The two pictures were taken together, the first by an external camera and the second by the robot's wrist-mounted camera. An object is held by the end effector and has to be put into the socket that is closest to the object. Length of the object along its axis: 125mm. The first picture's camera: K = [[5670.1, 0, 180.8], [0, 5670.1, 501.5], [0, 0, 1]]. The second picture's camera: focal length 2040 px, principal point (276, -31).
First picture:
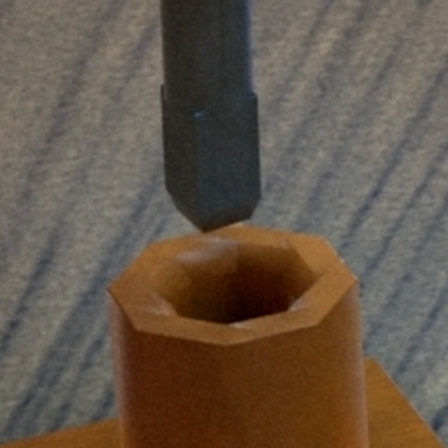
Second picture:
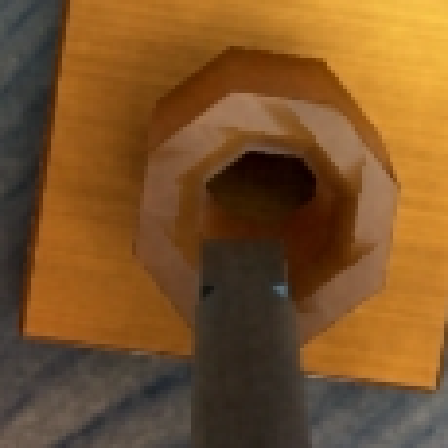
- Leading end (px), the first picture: (214, 215)
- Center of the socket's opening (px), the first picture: (231, 282)
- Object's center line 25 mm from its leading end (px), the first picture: (205, 16)
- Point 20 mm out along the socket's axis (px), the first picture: (219, 122)
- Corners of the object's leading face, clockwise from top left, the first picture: (171, 210), (226, 192), (257, 220), (202, 238)
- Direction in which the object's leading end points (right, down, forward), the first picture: [0.04, 0.83, 0.56]
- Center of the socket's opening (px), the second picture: (266, 220)
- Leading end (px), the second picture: (242, 268)
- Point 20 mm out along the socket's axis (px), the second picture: (271, 273)
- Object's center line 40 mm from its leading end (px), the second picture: (249, 437)
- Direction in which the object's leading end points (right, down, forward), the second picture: [-0.03, -0.19, 0.98]
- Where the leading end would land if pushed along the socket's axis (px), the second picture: (241, 241)
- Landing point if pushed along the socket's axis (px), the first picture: (220, 296)

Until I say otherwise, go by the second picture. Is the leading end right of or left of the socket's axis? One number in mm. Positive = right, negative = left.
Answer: -3

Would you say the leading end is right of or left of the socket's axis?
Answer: Left

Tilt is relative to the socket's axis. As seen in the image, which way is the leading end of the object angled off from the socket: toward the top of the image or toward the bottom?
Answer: top

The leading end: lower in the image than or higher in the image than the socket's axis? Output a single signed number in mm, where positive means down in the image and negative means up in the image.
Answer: 2

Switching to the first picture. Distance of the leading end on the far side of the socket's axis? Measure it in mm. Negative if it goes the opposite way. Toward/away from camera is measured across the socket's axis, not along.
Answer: -3

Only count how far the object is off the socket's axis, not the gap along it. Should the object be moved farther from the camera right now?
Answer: Yes
